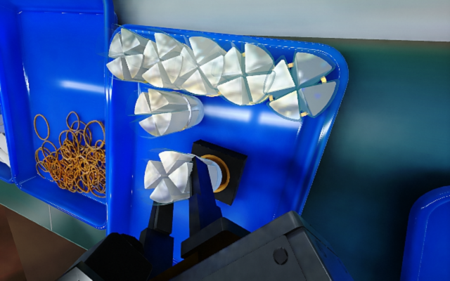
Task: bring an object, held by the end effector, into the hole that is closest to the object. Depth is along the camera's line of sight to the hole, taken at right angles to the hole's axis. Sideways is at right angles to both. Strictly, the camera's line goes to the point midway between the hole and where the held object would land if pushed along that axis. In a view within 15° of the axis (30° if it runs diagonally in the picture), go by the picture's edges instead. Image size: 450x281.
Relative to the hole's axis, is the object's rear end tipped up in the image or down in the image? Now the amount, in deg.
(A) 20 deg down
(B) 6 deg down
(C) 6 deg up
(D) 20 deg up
D

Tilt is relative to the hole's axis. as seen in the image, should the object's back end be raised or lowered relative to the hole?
it should be lowered.

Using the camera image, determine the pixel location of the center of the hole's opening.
(210, 173)

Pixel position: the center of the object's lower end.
(207, 176)

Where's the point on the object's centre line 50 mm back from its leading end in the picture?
(179, 176)

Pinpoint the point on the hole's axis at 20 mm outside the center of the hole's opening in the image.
(203, 180)

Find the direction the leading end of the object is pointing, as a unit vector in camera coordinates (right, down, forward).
[0.41, 0.19, 0.89]

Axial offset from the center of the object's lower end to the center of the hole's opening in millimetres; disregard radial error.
7.7 mm

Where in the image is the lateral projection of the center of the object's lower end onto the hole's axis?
(208, 176)

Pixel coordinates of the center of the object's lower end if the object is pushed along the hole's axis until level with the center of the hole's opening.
(210, 173)

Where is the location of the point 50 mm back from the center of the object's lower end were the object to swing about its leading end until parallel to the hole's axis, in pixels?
(183, 198)
